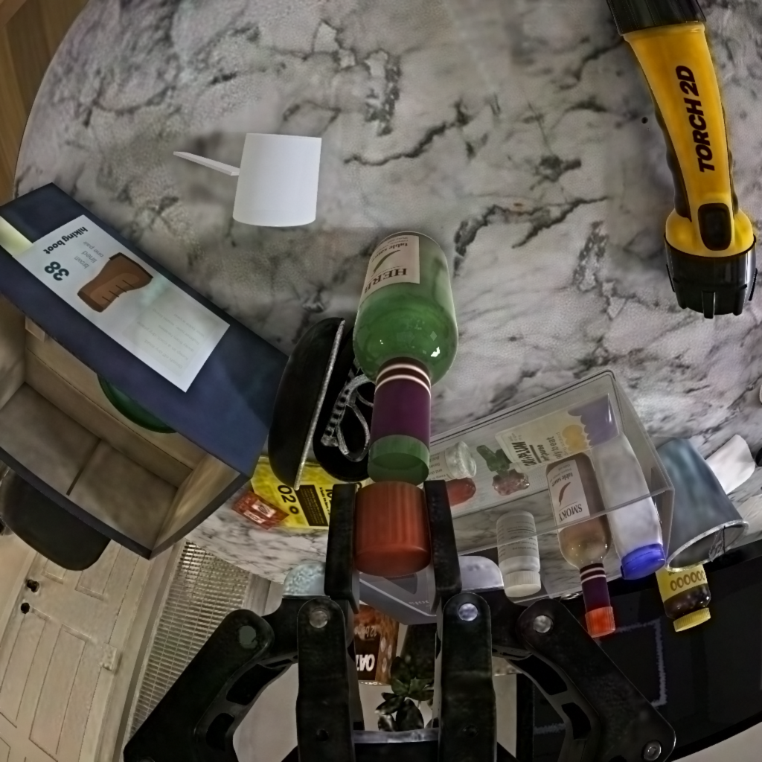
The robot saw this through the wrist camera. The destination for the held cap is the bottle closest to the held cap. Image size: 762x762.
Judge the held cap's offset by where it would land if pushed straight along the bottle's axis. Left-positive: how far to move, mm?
-2 mm
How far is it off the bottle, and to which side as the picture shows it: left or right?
2 mm to the left
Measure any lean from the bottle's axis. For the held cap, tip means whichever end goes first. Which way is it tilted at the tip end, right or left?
left
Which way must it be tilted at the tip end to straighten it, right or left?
right
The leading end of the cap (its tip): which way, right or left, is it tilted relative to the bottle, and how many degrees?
Left, 5°
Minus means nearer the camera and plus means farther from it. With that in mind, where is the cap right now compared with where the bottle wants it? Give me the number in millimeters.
+2 mm
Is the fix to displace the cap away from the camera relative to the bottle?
No
